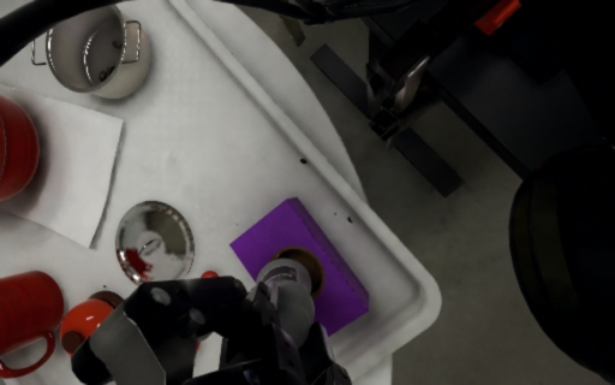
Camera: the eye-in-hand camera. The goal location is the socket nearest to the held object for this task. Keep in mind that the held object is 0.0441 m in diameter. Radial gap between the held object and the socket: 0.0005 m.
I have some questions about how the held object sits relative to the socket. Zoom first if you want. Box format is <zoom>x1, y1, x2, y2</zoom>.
<zoom>190, 180, 350, 340</zoom>
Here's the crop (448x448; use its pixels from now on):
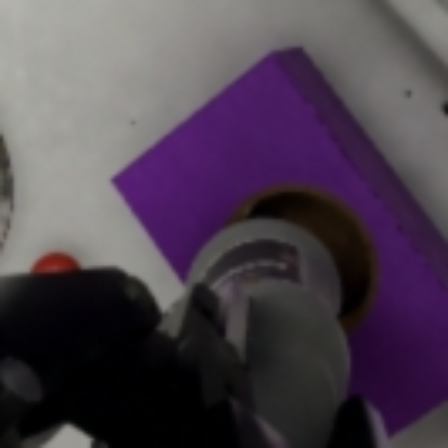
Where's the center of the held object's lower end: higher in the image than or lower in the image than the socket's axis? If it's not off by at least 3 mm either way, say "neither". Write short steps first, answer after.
Leading end at x=263, y=293, socket at x=296, y=266
Gap along the axis ≈ 11.7 mm
Pushed straight in, it lands at x=274, y=279
Its miss has a component of 14.7 px down in the image
Scale that way ≈ 3.32 px/mm
Offset = 14.7 / 3.32 = 4.4 mm
Answer: Lower
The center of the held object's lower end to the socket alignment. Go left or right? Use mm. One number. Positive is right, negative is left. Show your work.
Leading end at x=263, y=293, socket at x=296, y=266
Gap along the axis ≈ 11.7 mm
Pushed straight in, it lands at x=274, y=279
Its miss has a component of 21.2 px left
Scale that way ≈ 3.24 px/mm
Offset = 21.2 / 3.24 = 6.5 mm
Answer: 6.5
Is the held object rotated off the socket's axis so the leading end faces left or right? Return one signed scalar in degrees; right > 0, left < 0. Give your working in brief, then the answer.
Leading end at x=263, y=293
50 mm back along its center line: x=265, y=373
If it were straight, that would be at x=197, y=370
The difference has a component of 65.0 px right
At about 4.26 px/mm, that's 65.0 / 4.26 = 15.3 mm
Its back end leans asin(15.3 / 50) = 18° that way, so its leading end points left
Answer: -18
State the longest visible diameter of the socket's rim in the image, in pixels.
154
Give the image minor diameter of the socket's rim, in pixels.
142
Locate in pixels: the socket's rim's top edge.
x=295, y=191
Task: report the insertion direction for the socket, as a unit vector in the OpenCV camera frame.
[0.22, -0.03, 0.98]
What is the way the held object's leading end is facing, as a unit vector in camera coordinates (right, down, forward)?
[-0.09, -0.04, 1.00]
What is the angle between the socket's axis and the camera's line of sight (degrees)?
23
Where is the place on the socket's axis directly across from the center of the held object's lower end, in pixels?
x=285, y=279
